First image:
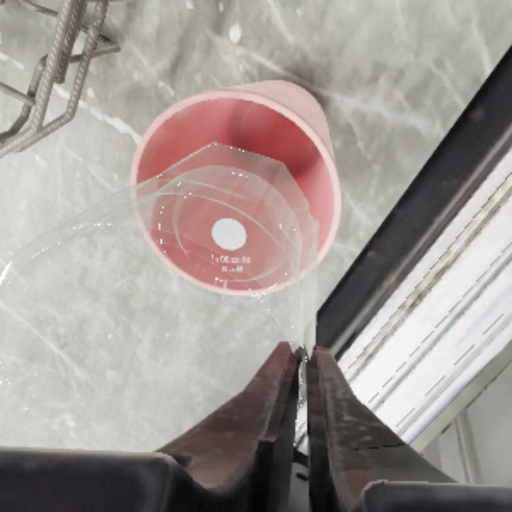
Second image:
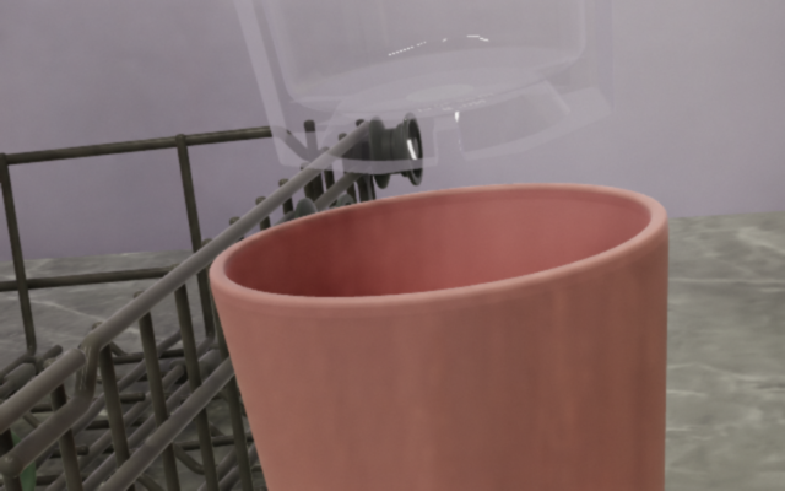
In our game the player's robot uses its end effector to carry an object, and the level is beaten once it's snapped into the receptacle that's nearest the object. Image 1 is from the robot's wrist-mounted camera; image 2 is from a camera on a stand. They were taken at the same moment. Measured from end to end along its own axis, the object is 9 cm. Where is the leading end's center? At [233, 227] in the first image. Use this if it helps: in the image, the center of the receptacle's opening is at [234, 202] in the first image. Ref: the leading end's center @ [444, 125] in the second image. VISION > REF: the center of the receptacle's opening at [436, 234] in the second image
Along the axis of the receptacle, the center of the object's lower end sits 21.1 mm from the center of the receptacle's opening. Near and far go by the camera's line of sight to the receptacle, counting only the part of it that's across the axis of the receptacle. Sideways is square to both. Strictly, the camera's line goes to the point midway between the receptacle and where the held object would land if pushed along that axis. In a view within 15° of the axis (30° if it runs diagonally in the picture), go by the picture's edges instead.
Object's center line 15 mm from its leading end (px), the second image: [433, 47]
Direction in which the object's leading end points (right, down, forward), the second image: [0.15, 0.95, 0.28]
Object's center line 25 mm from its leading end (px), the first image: [215, 257]
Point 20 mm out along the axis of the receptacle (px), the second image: [422, 132]
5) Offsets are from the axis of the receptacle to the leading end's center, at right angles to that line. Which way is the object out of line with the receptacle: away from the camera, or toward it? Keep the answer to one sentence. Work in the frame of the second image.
It is out of line toward the camera.
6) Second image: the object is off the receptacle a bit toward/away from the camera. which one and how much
toward, 1.7 mm
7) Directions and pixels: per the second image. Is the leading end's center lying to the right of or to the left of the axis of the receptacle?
Right
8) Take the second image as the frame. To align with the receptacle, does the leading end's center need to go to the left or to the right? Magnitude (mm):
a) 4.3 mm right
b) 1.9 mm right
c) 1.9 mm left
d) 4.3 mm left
d
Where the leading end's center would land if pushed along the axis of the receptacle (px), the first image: [243, 208]
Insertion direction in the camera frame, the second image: [0.13, 0.97, 0.23]
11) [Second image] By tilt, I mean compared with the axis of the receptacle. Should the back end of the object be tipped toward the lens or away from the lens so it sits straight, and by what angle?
Away from the lens, 3°
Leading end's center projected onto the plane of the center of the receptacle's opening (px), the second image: [458, 233]
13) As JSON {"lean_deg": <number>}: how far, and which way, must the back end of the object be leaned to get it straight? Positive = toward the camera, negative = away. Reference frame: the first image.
{"lean_deg": 4}
